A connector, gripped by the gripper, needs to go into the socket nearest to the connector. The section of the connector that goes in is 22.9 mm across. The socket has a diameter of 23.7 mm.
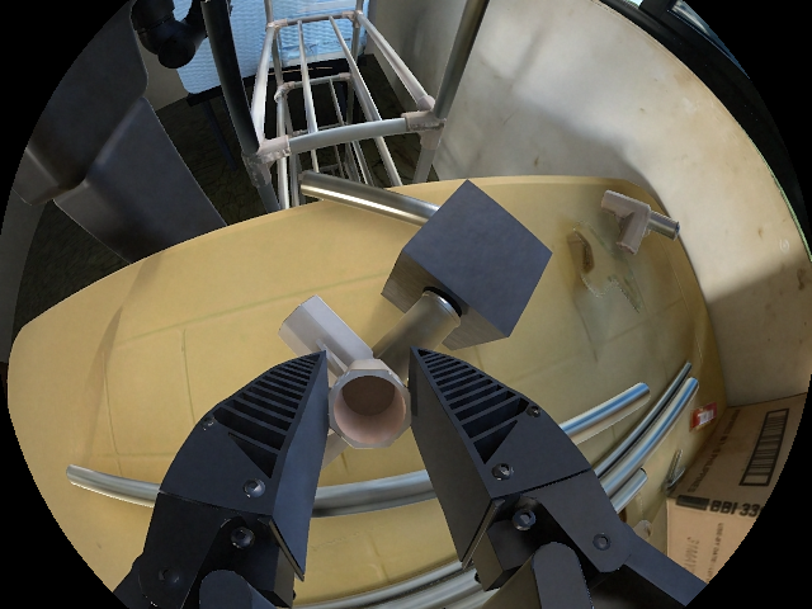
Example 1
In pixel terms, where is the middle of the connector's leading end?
[446, 303]

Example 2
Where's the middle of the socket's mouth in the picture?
[442, 302]

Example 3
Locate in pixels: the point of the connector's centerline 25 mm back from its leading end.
[410, 341]

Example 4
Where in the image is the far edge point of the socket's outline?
[437, 309]

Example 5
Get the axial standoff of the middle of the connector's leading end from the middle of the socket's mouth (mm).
2.7

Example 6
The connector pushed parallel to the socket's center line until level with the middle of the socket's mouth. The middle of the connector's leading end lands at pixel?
[449, 299]

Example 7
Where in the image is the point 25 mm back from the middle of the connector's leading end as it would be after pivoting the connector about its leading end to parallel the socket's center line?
[415, 345]

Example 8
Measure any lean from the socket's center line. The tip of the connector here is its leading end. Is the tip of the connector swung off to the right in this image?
Yes.

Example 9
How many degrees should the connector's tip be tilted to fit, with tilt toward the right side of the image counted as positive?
-7°

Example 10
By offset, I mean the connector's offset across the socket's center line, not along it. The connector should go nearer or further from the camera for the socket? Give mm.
Further, 8.2 mm.

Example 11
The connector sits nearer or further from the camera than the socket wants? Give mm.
Nearer, 8.2 mm.

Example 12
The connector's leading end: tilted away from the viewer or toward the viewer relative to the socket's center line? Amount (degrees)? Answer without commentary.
8° toward

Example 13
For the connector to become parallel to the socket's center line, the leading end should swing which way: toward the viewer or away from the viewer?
Away
